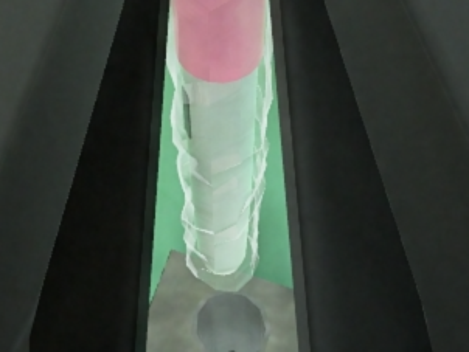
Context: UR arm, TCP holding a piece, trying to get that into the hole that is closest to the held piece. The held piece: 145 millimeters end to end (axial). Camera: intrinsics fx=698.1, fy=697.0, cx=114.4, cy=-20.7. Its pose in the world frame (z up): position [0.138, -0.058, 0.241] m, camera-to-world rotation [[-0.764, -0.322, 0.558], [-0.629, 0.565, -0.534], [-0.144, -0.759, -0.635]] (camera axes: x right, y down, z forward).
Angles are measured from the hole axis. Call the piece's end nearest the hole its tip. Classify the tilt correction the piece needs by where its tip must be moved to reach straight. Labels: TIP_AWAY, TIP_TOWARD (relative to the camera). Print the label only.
TIP_TOWARD
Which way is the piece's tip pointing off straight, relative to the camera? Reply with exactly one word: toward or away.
away
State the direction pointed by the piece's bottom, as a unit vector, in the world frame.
[0.10, -0.08, -0.99]
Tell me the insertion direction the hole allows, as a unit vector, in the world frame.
[0.00, 0.00, -1.00]
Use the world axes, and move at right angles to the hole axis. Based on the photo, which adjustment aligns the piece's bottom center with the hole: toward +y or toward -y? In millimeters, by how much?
+y, 1.1 mm
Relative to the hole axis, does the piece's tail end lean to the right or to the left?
Right
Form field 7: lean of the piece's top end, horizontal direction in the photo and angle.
Right, 2°
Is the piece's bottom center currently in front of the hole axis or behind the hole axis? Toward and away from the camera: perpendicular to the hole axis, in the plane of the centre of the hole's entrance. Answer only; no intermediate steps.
Behind
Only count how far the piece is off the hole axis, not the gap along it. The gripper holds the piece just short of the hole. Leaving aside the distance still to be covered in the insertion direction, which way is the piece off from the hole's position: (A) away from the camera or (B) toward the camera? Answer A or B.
A
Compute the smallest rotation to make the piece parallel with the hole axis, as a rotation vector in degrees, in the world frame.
[4, 6, 0]
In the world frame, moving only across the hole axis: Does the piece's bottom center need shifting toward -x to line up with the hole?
Yes
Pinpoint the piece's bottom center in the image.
x=222, y=257
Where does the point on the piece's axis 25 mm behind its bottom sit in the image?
x=221, y=209
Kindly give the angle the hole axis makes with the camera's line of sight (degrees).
23 degrees
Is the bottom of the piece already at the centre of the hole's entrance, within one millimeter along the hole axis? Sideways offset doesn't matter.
No
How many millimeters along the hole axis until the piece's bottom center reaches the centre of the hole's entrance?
31.9 mm
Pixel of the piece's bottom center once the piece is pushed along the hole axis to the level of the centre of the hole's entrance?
x=227, y=319
